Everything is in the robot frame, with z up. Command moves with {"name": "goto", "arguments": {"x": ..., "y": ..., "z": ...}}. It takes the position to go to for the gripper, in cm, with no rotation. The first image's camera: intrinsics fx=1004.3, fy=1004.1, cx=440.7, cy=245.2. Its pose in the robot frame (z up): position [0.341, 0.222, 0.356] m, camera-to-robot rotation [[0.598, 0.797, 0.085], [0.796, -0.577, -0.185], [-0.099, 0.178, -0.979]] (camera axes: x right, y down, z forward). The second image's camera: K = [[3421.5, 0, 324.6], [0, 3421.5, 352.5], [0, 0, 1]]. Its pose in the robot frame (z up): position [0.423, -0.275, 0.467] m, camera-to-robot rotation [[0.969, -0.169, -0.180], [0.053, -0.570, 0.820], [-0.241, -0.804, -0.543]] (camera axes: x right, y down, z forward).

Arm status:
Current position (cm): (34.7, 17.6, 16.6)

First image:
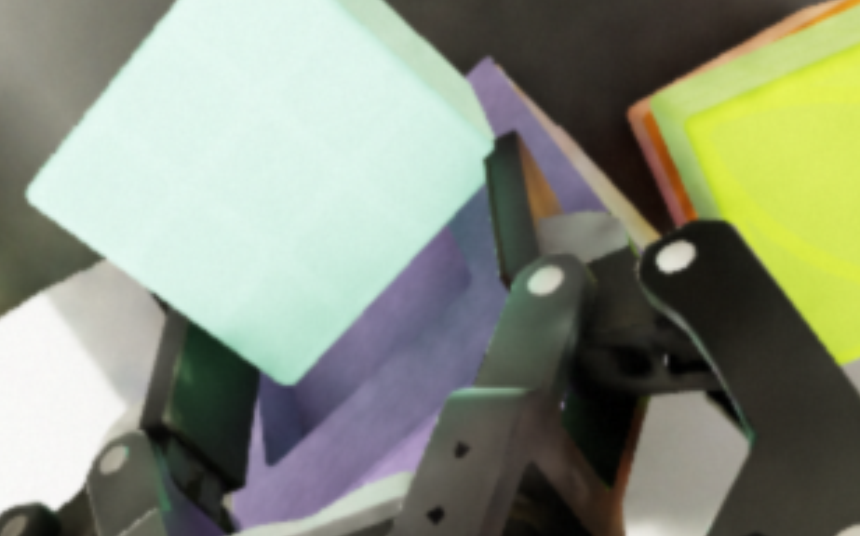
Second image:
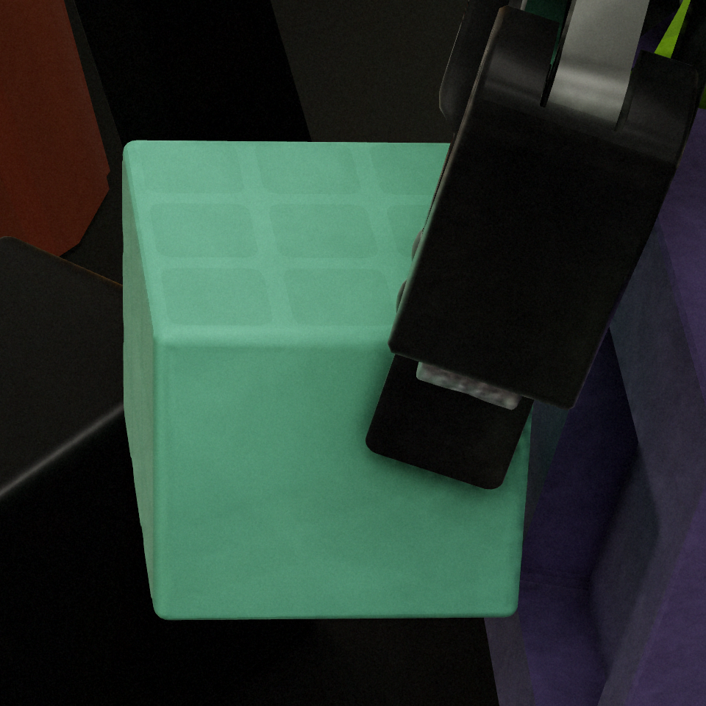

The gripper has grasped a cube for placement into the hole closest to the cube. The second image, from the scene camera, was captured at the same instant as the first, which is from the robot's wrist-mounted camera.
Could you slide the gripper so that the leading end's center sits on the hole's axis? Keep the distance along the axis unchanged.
{"name": "goto", "arguments": {"x": 34.3, "y": 15.1, "z": 15.2}}
